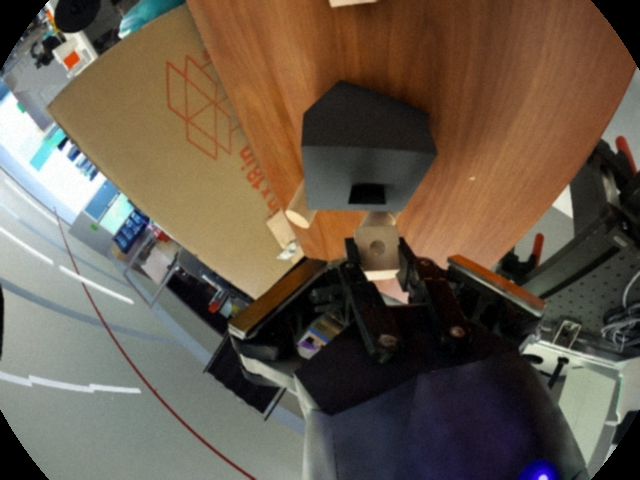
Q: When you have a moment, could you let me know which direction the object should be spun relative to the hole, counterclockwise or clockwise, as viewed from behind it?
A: Clockwise
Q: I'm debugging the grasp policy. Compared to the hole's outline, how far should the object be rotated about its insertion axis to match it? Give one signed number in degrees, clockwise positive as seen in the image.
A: 7°
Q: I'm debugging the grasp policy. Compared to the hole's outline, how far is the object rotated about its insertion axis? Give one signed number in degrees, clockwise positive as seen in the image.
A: -7°
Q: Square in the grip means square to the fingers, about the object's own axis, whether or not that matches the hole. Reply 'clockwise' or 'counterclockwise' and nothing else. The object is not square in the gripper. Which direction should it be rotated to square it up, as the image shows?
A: clockwise
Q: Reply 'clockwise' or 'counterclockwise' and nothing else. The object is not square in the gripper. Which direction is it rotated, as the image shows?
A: counterclockwise
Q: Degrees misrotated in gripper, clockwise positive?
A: -5°
